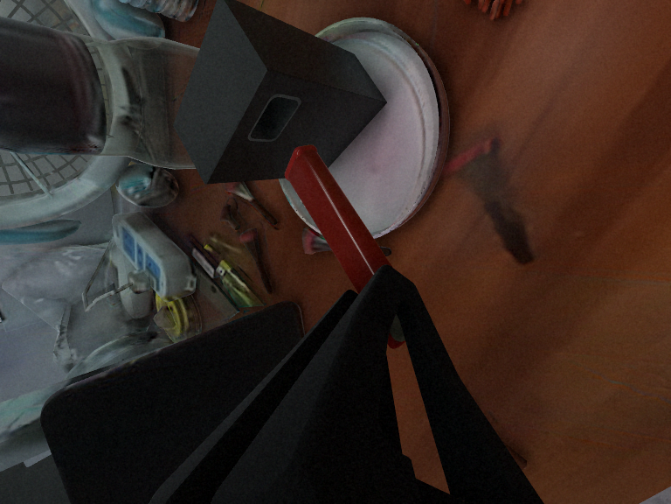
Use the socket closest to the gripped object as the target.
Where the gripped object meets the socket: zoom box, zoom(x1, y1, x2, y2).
zoom(160, 0, 450, 290)
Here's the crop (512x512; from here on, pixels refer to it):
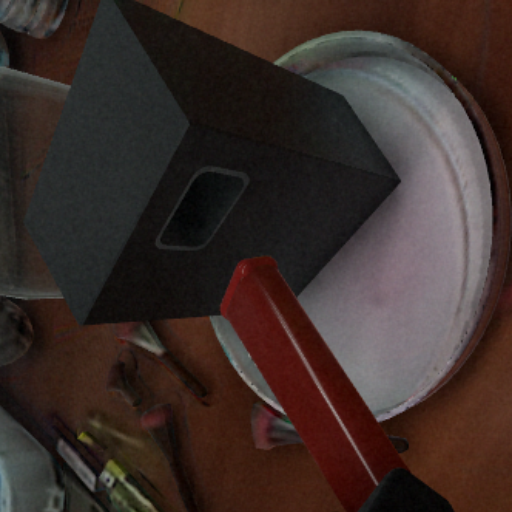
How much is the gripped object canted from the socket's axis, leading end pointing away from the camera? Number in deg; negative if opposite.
+3
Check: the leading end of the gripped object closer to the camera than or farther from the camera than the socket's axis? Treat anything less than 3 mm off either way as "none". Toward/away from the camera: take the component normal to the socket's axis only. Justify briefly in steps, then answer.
Leading end at (242, 280), socket at (201, 212)
Gap along the axis ≈ 19.1 mm
Pushed straight in, it lands at (202, 215)
Its miss has a component of 2.8 px farther from the camera
Scale that way ≈ 2.65 px/mm
Offset = 2.8 / 2.65 = 1.1 mm
Final answer: none
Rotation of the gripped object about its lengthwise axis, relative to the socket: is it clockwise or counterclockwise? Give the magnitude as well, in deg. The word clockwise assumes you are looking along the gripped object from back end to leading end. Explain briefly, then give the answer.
Across its leading end, its midline runs from (224, 284) to (259, 277)
Matched to the socket, that would run from (226, 280) to (257, 281)
So it's rolled about 14° counterclockwise
Final answer: counterclockwise, 14°
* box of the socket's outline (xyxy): [155, 169, 249, 247]
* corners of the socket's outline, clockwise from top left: (200, 169), (249, 179), (203, 247), (155, 244)
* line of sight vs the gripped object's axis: 60°
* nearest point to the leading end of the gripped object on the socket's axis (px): (241, 278)
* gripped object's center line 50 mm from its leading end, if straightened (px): (356, 468)
